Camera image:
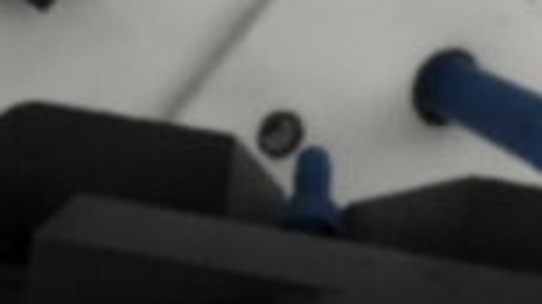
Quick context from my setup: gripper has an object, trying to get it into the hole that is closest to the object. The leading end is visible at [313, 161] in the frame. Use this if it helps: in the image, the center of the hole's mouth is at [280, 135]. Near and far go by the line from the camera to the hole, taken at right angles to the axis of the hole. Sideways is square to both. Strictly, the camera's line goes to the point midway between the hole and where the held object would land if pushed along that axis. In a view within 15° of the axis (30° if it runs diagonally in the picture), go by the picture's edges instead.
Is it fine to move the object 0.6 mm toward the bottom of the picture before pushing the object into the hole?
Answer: No. Tilt the object's rear end 25 degrees toward the top of the picture and 14 degrees away from the viewer, pivoting on its leading end. Then make that move, and push it straight in.

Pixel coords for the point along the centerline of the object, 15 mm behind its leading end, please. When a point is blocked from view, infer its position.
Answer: [311, 200]

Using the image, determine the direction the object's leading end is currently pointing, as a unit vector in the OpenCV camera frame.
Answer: [0.12, -0.38, 0.92]

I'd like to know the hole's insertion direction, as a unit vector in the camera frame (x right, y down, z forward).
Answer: [-0.35, -0.23, 0.91]

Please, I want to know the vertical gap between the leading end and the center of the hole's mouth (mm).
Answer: 17.7 mm

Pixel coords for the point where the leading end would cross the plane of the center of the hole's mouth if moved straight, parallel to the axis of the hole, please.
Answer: [283, 134]
